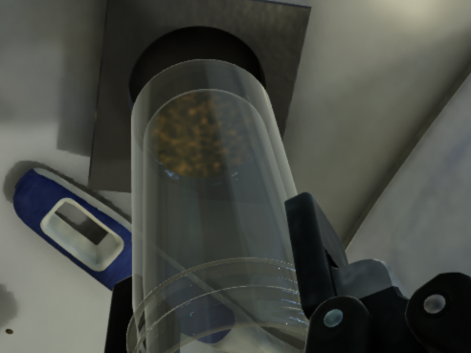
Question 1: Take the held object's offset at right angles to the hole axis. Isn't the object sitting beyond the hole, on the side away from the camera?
Yes

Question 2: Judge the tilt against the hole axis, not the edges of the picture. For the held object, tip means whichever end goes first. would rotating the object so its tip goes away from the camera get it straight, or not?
yes

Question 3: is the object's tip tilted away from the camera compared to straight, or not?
no
